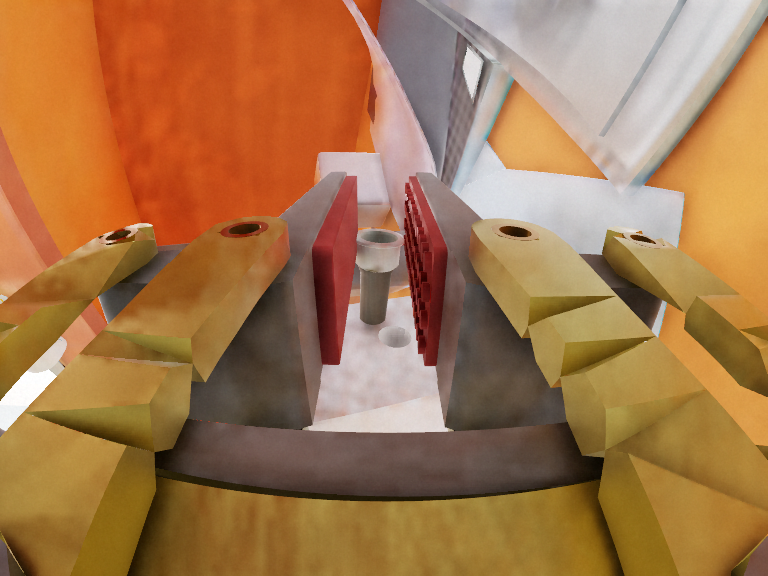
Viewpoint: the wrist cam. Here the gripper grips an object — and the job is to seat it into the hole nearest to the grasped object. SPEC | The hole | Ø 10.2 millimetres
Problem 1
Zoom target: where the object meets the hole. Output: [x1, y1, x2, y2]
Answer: [300, 230, 450, 380]
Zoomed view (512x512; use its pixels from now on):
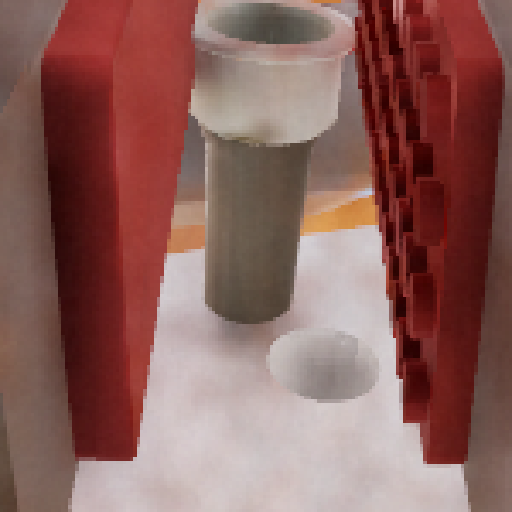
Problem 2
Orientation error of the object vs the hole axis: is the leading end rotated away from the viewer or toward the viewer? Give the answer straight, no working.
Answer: Toward
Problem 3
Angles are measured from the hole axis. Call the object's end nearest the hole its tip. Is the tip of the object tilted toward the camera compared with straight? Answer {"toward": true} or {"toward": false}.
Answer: {"toward": true}
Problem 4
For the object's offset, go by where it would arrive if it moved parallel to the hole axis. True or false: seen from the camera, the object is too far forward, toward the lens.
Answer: False
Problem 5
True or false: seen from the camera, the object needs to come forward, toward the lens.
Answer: True
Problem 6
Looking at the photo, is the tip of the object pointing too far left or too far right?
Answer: It's pointing too far right.
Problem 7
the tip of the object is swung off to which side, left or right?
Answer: right
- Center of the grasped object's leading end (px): [246, 303]
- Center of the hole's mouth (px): [324, 363]
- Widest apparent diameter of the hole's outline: 113 px
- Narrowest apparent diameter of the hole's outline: 72 px
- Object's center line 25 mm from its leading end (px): [267, 49]
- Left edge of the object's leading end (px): [202, 298]
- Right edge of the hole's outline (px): [381, 371]
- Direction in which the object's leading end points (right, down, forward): [-0.08, 0.89, 0.45]
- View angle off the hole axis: 50 degrees
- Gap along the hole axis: 1.1 mm
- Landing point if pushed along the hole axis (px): [245, 312]
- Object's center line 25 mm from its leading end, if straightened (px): [274, 64]
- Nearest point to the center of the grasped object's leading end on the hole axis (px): [325, 354]
